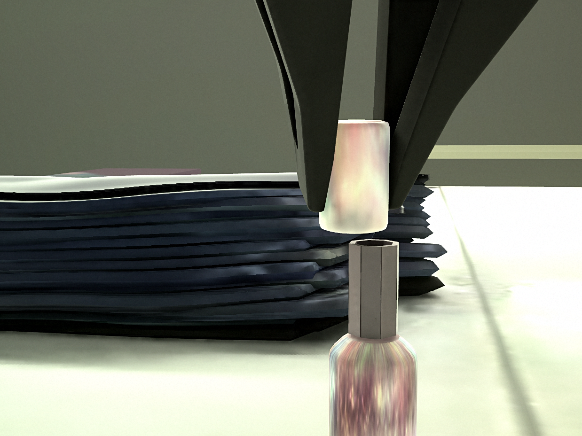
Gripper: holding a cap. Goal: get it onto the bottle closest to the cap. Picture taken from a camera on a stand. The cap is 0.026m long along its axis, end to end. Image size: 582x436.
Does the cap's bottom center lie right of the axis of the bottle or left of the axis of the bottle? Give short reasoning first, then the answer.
Bottom at (353, 228), bottle at (374, 242)
Gap along the axis ≈ 4.1 mm
Pushed straight on, it lands at (353, 244)
Its miss has a component of 20.9 px left
Scale that way ≈ 4.08 px/mm
Offset = 20.9 / 4.08 = 5.1 mm
Final answer: Left
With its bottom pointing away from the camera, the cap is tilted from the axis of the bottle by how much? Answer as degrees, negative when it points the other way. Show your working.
If it were straight, the cap would be seen about 82° from end-on
It's seen about 79° from end-on
Its top leans 82 - 79 = 3° closer to the camera, so its bottom points farther from the camera
Final answer: +3
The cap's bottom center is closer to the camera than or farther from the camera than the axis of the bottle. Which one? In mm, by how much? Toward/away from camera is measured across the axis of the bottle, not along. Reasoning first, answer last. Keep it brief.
Bottom at (353, 228), bottle at (374, 242)
Gap along the axis ≈ 4.1 mm
Pushed straight on, it lands at (353, 244)
Its miss has a component of 1.7 px closer to the camera
Scale that way ≈ 0.62 px/mm
Offset = 1.7 / 0.62 = 2.7 mm
Final answer: 2.7 mm closer
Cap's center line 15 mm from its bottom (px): (353, 166)
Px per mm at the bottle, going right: 4.1
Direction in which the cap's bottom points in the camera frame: [0.01, 0.98, 0.19]
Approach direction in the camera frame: [0.01, 0.99, 0.13]
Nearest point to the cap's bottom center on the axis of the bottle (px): (374, 226)
